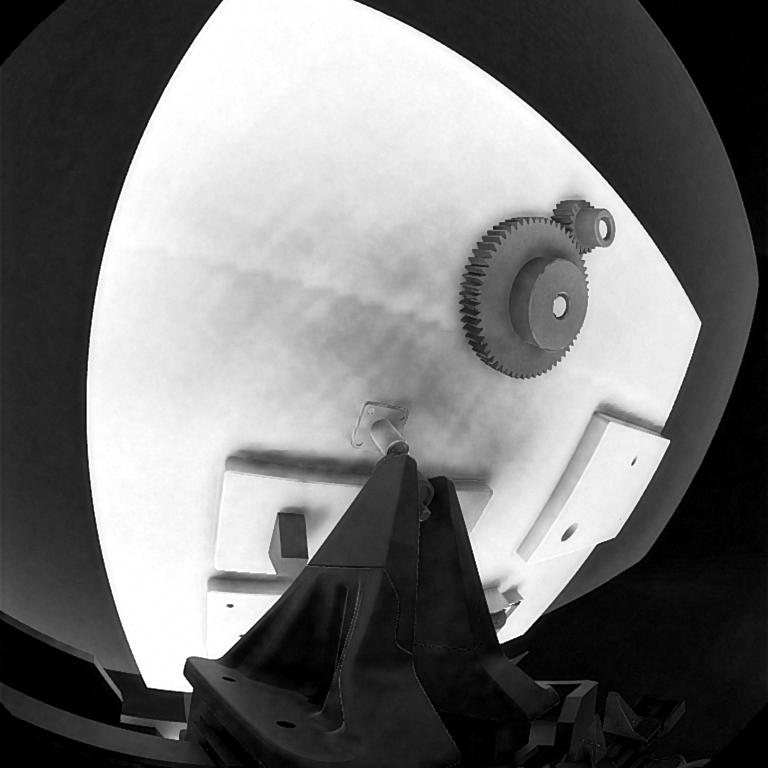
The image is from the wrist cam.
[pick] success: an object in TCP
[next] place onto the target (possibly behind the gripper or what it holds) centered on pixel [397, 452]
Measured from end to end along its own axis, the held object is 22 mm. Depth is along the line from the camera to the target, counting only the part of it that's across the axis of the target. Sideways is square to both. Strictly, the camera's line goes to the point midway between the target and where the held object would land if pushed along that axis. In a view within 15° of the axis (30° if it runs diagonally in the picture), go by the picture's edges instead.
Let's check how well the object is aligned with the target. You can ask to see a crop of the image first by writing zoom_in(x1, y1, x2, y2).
zoom_in(350, 440, 480, 570)
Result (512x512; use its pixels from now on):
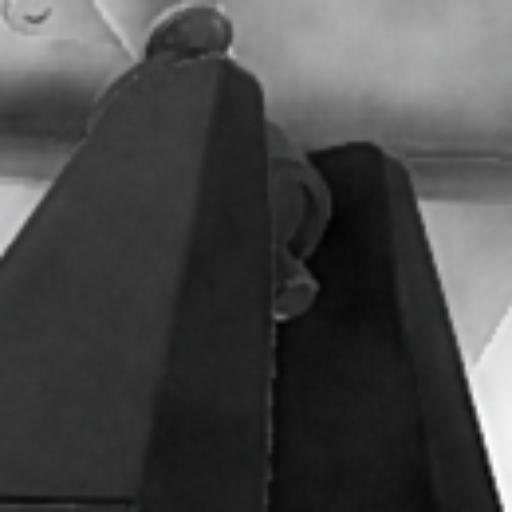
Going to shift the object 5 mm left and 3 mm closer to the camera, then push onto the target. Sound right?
Not yet. That move goes the wrong way. Move the object 5 mm right and 3 mm closer to the camera. Then push it straight on.
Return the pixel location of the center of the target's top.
[188, 47]
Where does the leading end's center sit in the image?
[168, 122]
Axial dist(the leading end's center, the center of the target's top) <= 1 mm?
No
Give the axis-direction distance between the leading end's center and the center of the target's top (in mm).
3 mm
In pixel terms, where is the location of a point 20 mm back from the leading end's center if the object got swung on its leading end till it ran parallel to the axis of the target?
[280, 280]
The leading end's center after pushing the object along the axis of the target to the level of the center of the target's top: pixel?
[153, 101]
